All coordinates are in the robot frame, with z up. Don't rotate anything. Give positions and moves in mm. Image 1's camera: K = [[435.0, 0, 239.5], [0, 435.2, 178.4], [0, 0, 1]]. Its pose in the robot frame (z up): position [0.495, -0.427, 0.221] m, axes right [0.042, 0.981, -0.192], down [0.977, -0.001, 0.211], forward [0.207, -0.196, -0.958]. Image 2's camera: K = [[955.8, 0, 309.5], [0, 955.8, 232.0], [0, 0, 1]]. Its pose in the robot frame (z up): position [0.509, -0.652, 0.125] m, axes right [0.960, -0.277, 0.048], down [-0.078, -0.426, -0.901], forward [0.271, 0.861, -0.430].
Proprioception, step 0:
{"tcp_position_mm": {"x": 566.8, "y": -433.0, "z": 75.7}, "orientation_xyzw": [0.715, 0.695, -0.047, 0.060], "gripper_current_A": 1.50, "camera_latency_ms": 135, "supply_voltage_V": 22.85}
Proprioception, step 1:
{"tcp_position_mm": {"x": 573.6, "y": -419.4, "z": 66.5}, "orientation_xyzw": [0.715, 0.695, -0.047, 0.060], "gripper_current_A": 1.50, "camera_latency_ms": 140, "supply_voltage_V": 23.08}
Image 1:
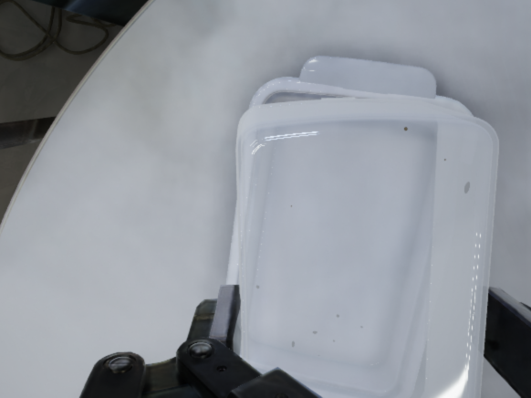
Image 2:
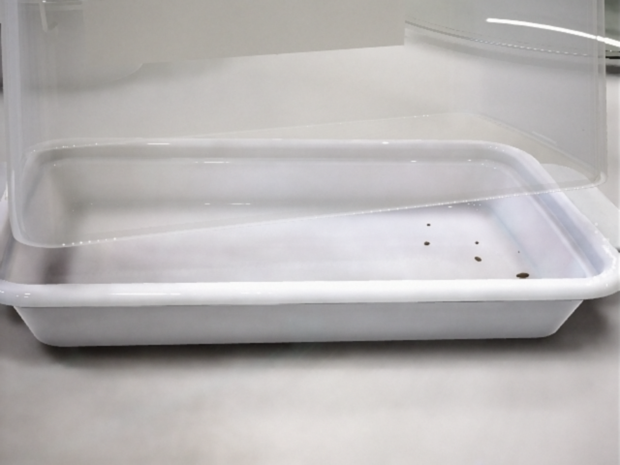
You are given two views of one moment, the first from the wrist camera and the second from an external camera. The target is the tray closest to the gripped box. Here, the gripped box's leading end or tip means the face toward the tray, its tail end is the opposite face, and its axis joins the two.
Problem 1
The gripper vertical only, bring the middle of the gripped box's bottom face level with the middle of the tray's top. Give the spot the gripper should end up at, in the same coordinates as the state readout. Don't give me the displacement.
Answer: {"x": 573.6, "y": -419.4, "z": 57.0}
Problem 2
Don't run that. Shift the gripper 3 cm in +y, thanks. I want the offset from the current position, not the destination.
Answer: {"x": 0.0, "y": 30.0, "z": 0.0}
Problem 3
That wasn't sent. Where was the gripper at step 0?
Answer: {"x": 566.8, "y": -433.0, "z": 75.7}
